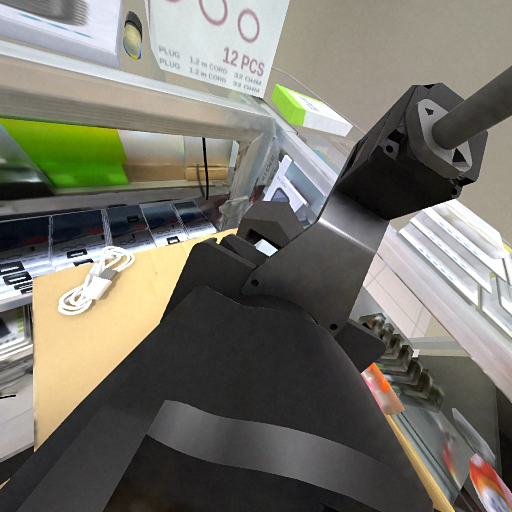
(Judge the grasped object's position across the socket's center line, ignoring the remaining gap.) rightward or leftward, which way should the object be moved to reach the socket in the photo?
leftward

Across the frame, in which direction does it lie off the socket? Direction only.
right

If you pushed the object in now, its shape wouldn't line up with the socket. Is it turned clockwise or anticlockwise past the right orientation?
It's turned clockwise past it.

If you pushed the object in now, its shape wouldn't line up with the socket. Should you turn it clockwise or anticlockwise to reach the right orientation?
Turn it anticlockwise.

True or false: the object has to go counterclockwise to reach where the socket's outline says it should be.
True.

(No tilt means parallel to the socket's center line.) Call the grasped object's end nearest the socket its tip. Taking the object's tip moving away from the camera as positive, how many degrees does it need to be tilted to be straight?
10°

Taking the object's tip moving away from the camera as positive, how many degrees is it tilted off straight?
-10°

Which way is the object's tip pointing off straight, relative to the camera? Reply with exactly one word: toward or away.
toward
